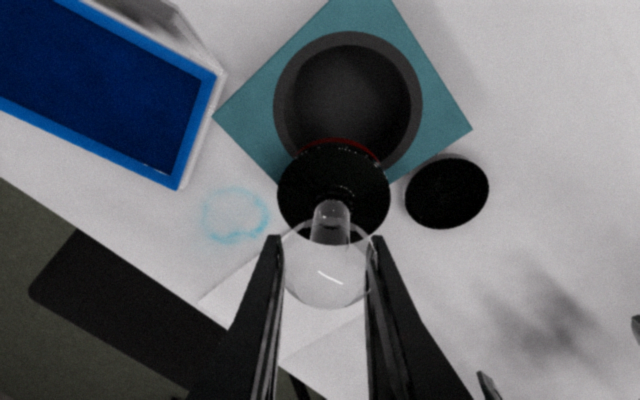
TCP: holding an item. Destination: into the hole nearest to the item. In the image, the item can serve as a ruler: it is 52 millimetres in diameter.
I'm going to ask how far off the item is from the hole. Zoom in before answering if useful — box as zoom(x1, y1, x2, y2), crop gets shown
zoom(150, 0, 520, 370)
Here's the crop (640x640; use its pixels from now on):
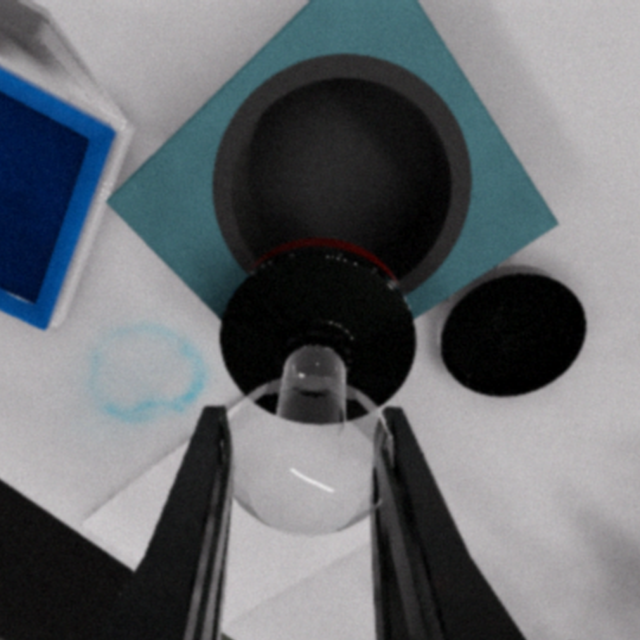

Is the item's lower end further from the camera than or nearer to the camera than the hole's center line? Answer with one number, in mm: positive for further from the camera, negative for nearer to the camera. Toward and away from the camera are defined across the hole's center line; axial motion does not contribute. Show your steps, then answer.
Leading end at (319, 319), hole at (339, 198)
Gap along the axis ≈ 3.8 mm
Pushed straight in, it lands at (319, 313)
Its miss has a component of 115.6 px further from the camera
Scale that way ≈ 3.39 px/mm
Offset = 115.6 / 3.39 = 34.1 mm
Final answer: +34.1

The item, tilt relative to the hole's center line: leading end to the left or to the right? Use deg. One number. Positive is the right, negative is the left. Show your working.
Leading end at (319, 319)
50 mm back along its center line: (309, 428)
If it were straight, that would be at (312, 425)
The difference has a component of 2.7 px to the left
At about 4.72 px/mm, that's 2.7 / 4.72 = 0.6 mm
Its tail end leans asin(0.6 / 50) = 1° that way, so its leading end points to the right
Final answer: +1

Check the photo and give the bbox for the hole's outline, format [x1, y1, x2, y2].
[231, 77, 451, 297]

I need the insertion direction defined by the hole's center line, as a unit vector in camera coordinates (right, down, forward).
[0.07, -0.49, 0.87]

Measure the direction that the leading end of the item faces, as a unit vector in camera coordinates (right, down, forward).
[0.08, -0.50, 0.86]
